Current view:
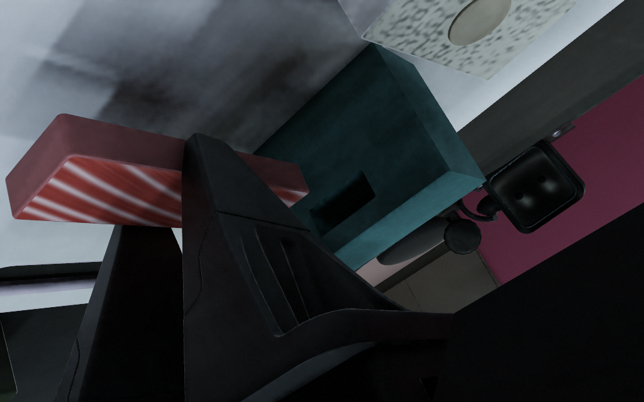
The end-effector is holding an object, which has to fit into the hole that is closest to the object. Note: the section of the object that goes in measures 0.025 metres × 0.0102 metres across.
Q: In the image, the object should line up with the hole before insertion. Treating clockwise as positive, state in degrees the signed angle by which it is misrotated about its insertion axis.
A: +1.9°
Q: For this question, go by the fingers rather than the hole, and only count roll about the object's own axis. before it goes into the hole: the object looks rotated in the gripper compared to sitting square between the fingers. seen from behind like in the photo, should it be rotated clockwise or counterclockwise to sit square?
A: counterclockwise
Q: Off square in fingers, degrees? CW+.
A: +3.2°
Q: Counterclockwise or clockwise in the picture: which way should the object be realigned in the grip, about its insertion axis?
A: counterclockwise
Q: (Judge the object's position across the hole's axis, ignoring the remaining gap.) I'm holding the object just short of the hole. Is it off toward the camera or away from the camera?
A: It's off away from the camera.
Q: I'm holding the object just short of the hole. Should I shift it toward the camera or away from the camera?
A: I should shift it toward the camera.
